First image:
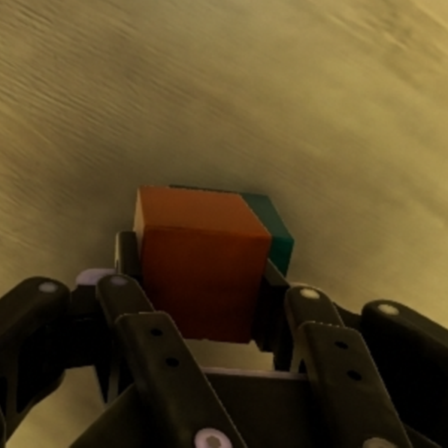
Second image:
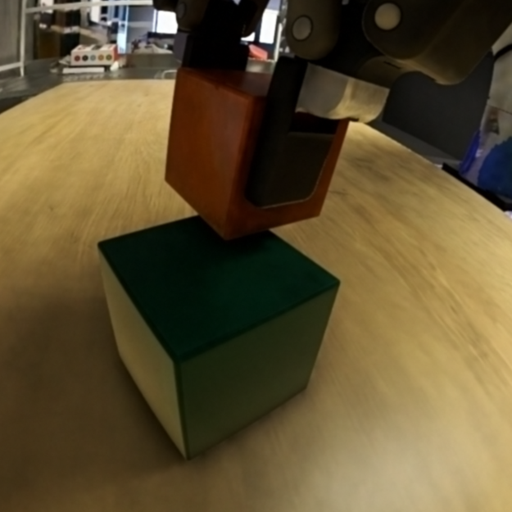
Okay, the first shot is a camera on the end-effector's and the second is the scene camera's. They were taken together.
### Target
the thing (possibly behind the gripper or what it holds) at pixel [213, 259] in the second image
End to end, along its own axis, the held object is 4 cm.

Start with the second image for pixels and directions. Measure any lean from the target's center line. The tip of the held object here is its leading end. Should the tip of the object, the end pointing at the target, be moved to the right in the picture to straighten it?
Yes

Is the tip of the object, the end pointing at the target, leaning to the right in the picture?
No

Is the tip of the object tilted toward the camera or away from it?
away

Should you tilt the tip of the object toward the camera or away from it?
toward

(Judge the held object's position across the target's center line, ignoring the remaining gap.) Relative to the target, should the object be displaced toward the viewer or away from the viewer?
Toward the viewer

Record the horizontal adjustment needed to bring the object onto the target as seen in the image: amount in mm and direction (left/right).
7 mm left

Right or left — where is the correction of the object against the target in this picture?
Left
